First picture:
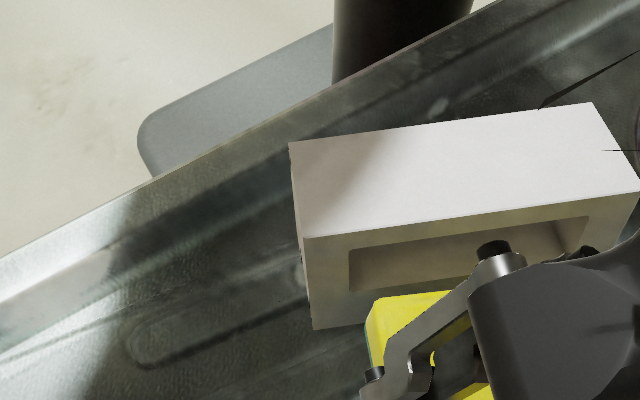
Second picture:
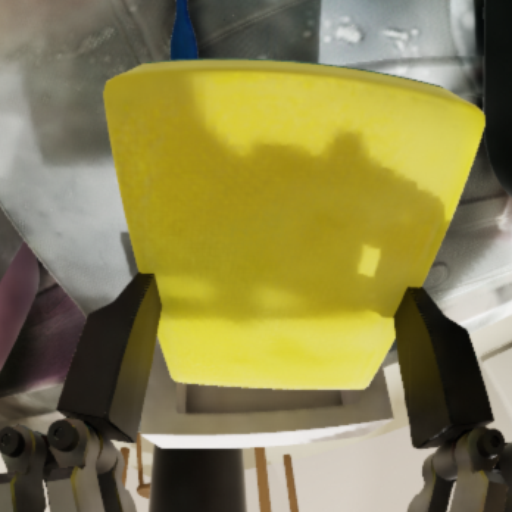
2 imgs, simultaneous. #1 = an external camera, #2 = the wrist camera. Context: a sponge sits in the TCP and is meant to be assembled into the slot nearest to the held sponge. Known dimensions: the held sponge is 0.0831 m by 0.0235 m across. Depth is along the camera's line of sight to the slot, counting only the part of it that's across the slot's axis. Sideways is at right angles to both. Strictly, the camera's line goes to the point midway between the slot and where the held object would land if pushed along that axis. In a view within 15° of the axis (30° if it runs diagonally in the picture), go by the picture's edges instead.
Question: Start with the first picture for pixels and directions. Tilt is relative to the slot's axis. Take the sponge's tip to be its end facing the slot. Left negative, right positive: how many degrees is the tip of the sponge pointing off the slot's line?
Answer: 3°

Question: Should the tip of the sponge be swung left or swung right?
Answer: It should be swung left.

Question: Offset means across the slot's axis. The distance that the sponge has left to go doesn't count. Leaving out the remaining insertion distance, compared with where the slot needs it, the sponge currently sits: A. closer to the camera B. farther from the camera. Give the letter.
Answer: B

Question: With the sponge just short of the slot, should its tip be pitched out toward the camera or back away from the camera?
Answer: Back away from the camera
